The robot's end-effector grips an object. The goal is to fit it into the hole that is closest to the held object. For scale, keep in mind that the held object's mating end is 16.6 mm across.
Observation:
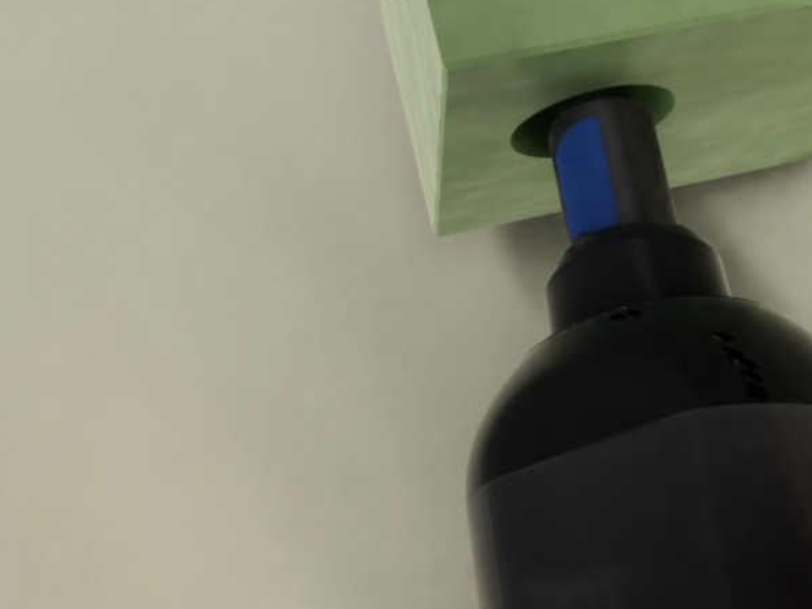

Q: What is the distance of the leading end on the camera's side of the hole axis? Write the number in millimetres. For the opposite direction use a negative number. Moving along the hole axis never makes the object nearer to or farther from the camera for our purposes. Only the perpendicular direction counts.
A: 7
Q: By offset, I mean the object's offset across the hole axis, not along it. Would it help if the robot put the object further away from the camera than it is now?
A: Yes
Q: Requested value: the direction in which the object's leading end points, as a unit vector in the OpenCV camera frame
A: [-0.19, -0.85, 0.49]
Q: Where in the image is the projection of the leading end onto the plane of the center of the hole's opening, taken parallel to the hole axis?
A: (592, 99)
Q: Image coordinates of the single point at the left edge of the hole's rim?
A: (511, 146)
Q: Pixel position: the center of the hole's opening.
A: (593, 122)
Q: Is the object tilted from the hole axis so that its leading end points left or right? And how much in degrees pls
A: 3° right
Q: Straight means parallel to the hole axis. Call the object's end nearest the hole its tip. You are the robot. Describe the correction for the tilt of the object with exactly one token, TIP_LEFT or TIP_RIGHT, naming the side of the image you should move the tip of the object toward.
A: TIP_LEFT
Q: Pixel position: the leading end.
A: (600, 126)
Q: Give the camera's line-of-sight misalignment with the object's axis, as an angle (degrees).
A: 58
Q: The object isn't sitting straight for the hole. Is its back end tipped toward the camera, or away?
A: Toward
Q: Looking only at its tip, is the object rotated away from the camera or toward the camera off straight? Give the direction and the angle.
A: Away from the camera, 12°
